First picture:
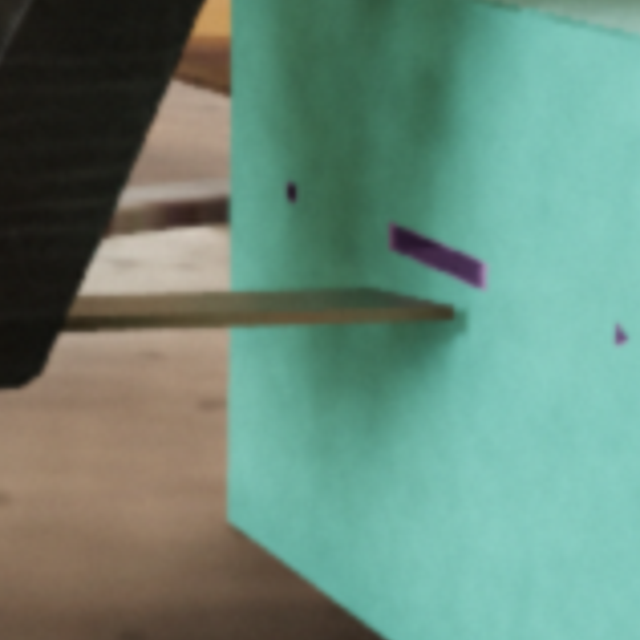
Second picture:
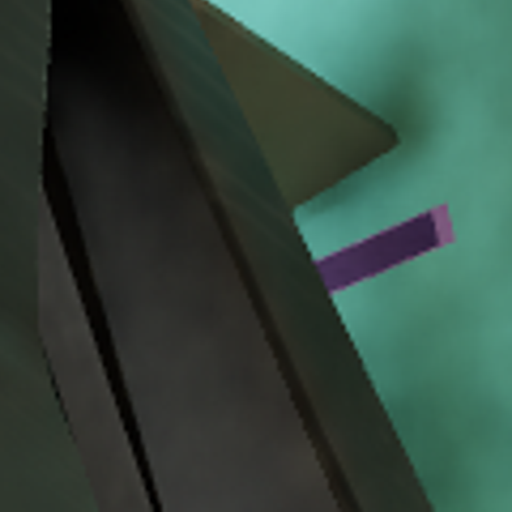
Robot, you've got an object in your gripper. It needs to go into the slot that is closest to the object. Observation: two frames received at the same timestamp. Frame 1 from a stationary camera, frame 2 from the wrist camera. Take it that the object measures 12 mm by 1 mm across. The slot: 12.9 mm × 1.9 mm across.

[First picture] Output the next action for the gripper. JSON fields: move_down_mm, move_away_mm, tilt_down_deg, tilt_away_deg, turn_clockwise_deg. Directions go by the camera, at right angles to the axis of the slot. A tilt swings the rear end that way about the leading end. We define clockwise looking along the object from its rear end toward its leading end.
{"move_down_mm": -3.4, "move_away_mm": -1.4, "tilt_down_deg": 2, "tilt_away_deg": 1, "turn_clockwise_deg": 7}
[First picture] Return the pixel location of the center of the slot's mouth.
[436, 255]
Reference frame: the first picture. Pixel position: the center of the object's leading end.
[412, 303]
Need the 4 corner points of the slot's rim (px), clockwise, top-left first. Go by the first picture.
[394, 225], [481, 262], [480, 287], [393, 249]
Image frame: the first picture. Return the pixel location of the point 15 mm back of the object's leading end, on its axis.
[221, 309]
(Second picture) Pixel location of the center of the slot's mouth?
[320, 278]
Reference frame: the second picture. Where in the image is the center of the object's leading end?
[297, 197]
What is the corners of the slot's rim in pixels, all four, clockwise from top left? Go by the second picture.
[207, 310], [431, 211], [439, 245], [213, 343]
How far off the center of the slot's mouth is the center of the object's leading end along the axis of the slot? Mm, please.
1.6 mm
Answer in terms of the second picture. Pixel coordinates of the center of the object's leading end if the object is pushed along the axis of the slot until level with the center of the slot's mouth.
[315, 210]
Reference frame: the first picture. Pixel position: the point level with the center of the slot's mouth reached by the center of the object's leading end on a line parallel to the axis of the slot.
[431, 302]
